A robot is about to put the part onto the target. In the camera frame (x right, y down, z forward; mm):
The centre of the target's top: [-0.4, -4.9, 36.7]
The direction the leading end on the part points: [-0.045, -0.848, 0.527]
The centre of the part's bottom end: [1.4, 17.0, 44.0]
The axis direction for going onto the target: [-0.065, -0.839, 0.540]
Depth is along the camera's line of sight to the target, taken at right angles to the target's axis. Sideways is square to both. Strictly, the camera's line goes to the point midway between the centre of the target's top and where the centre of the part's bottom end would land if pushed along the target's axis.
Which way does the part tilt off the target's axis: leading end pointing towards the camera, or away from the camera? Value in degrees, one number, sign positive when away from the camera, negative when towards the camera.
-1

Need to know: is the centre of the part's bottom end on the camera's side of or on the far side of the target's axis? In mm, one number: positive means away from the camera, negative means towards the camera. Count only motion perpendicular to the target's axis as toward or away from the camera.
18.0

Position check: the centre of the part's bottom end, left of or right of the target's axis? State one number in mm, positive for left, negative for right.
-0.1

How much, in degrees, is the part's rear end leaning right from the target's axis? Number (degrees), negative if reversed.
-1
